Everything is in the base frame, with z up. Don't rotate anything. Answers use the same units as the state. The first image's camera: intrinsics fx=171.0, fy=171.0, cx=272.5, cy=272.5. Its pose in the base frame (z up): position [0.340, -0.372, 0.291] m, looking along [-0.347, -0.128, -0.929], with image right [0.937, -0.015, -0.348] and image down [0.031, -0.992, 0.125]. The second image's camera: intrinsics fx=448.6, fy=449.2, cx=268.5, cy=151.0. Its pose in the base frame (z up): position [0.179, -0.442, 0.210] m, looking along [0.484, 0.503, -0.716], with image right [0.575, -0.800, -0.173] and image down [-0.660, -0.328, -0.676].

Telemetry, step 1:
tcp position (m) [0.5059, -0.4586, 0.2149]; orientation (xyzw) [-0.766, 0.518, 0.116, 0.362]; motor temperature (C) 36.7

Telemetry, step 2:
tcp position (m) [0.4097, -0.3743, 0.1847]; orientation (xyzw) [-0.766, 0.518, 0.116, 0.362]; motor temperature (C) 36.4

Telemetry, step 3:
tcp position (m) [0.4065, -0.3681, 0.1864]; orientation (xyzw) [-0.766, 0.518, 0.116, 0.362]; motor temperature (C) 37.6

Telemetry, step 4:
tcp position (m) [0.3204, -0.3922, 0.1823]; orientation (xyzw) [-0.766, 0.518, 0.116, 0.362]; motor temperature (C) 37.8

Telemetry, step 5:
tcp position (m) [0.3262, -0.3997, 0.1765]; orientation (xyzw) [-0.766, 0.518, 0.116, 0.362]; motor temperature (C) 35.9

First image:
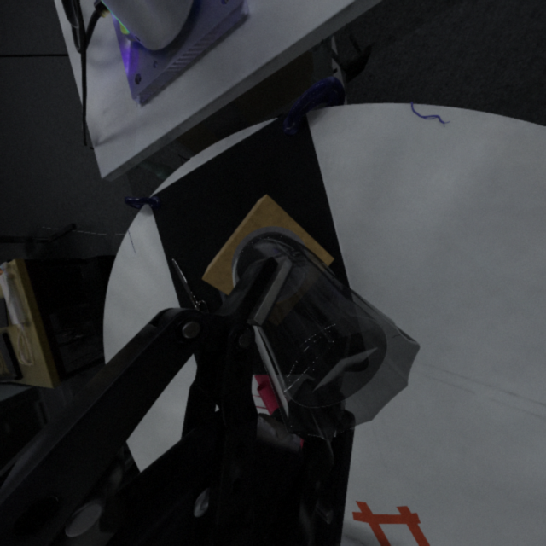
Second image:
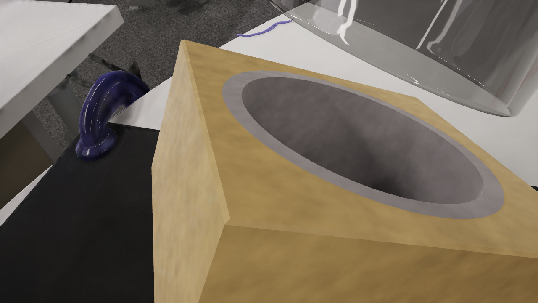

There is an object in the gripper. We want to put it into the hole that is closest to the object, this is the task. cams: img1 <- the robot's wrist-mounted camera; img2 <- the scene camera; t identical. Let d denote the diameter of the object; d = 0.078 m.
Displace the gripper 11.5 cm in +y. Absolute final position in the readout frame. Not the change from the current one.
[0.3262, -0.2847, 0.1765]
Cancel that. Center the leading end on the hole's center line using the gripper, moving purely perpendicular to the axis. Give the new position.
[0.3312, -0.4007, 0.1730]
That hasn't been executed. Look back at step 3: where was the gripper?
[0.4065, -0.3681, 0.1864]
